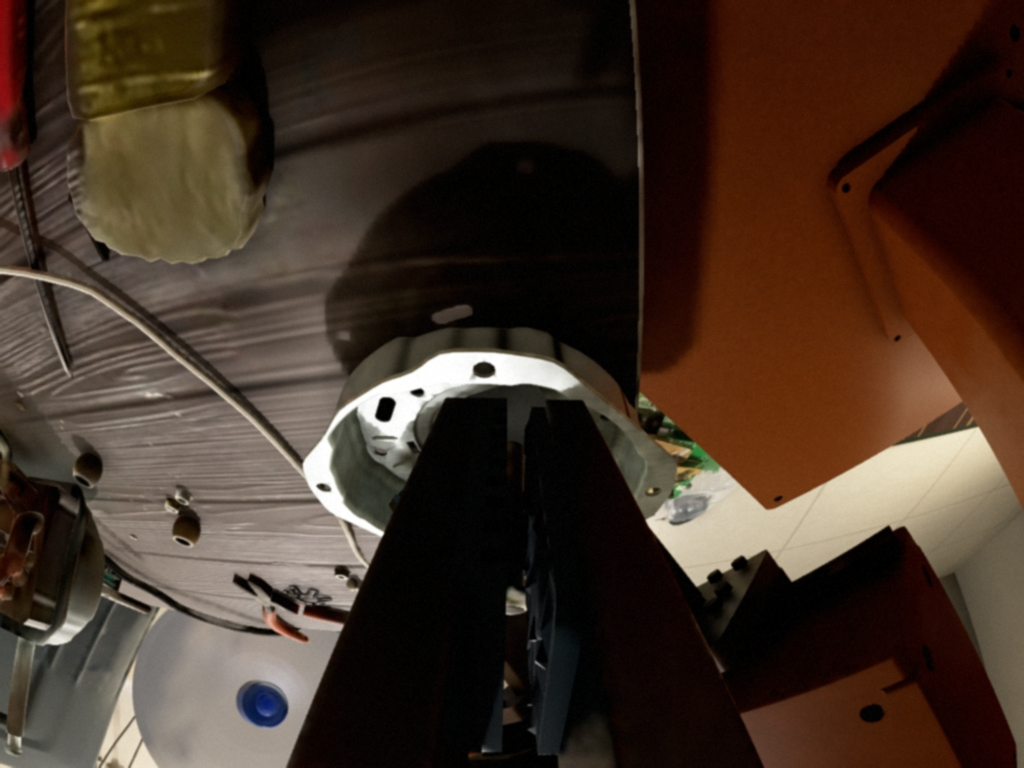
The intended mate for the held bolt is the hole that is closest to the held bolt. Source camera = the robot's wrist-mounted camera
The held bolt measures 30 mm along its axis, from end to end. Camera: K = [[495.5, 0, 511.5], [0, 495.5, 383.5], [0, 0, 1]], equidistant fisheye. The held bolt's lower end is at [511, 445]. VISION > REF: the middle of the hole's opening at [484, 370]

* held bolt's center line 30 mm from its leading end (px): [510, 609]
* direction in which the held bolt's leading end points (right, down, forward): [0.01, -0.72, 0.69]
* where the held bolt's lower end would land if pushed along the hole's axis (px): [511, 376]

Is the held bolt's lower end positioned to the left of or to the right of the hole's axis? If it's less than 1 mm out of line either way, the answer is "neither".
right
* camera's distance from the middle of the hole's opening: 9.8 cm

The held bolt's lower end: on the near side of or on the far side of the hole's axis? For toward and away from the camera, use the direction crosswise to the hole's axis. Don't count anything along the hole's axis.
far side

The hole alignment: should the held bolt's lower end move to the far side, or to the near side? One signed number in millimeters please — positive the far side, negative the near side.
-1.7
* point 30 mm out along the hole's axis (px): [478, 501]
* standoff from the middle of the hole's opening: 17.4 mm
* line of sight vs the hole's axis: 44 degrees
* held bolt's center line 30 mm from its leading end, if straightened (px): [513, 608]
